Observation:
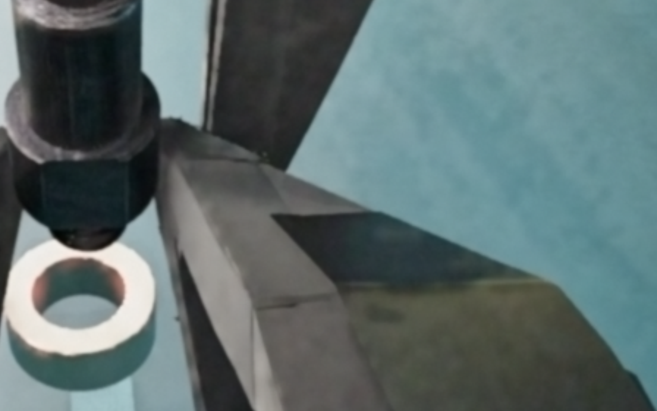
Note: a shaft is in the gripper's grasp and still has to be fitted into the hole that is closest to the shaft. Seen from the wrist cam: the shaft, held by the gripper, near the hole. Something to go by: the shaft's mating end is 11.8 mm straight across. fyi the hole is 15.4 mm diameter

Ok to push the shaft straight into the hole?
Not yet. Swing the shaft's upper end 9° away from the camera, pivoting on its bottom. Move the shaft 2.0 mm left and 5.5 mm away from the camera. Then push it straight in.
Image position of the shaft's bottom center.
(86, 223)
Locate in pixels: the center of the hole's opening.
(78, 292)
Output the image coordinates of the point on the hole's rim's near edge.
(81, 329)
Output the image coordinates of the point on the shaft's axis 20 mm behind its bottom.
(82, 138)
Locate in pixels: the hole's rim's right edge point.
(126, 288)
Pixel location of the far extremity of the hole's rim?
(76, 256)
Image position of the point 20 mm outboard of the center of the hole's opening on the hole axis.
(71, 206)
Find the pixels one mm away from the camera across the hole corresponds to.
4.7
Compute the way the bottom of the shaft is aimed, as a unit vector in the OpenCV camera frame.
[0.02, 0.58, 0.81]
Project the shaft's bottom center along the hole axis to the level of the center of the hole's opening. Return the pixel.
(93, 317)
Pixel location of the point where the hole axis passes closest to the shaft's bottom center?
(70, 198)
